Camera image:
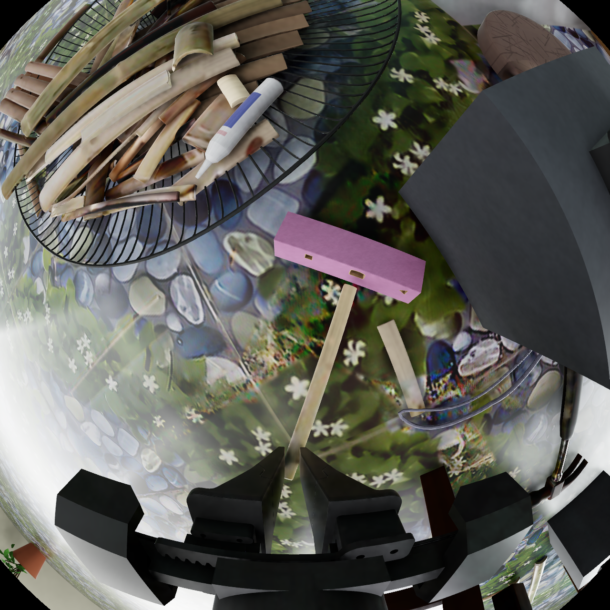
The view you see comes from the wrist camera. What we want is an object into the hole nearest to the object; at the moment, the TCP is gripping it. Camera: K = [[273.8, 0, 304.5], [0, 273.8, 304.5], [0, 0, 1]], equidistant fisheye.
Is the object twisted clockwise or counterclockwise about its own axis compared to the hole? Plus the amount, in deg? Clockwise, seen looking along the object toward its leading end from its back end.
Can't tell exactly from this view: probably between 8° clockwise and 26° counterclockwise. I'd look again from closer, or from another side.
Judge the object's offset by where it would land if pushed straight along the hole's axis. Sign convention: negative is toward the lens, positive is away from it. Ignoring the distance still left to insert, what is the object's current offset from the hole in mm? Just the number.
6.0
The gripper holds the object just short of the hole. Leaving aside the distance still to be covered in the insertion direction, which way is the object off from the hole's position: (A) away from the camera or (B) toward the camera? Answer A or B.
A
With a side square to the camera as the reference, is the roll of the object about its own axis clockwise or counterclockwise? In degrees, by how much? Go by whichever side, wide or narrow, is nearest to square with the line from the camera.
Can't tell exactly from this view: somewhere between 32° clockwise and 3° counterclockwise. A closer look or another angle would help.
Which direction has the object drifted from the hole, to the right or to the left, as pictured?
It has drifted to the left.
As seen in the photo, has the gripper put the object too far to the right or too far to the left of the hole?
It has put it too far to the left.
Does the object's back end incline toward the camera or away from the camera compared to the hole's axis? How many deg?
0°
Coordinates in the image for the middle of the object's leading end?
(350, 286)
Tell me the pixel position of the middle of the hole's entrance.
(357, 274)
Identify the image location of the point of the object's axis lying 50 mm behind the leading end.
(329, 352)
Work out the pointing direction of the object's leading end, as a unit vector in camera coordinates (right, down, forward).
[0.33, -0.88, 0.35]
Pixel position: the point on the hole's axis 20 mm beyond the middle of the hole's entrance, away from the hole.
(349, 298)
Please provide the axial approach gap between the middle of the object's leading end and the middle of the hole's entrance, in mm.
7.9 mm
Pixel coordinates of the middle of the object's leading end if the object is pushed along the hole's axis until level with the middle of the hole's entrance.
(353, 277)
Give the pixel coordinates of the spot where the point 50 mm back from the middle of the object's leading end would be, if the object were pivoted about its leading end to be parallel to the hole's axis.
(329, 352)
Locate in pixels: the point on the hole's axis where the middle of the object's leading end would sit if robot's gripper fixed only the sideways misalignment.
(354, 283)
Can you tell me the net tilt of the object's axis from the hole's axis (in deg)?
0°
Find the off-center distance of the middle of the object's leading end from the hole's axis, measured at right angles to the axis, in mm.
6.4 mm
